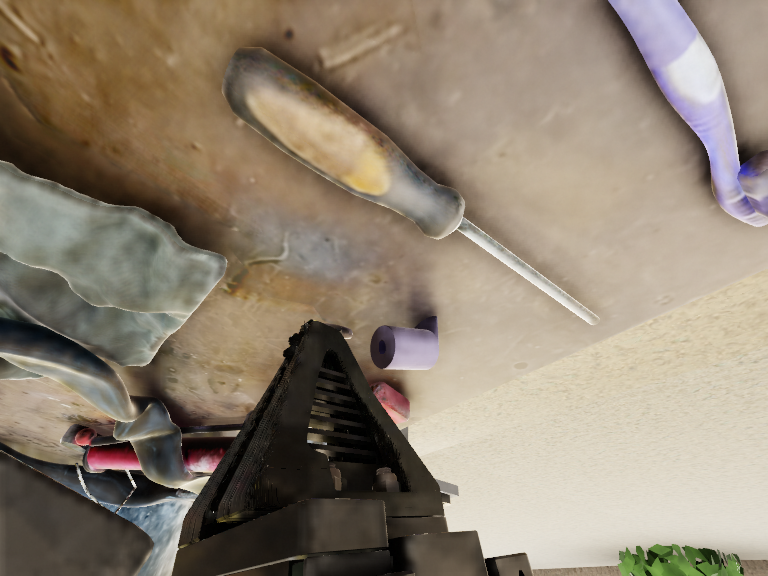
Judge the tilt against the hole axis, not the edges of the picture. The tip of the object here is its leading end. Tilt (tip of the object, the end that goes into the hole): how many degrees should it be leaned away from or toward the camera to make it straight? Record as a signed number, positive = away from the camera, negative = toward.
-8.5°

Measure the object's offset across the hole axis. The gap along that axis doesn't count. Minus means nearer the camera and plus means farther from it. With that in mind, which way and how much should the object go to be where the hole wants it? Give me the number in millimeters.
-1 mm

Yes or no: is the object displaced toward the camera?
No

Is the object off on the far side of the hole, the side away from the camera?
Yes

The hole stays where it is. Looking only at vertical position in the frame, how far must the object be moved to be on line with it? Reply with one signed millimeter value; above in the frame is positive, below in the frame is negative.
-5 mm
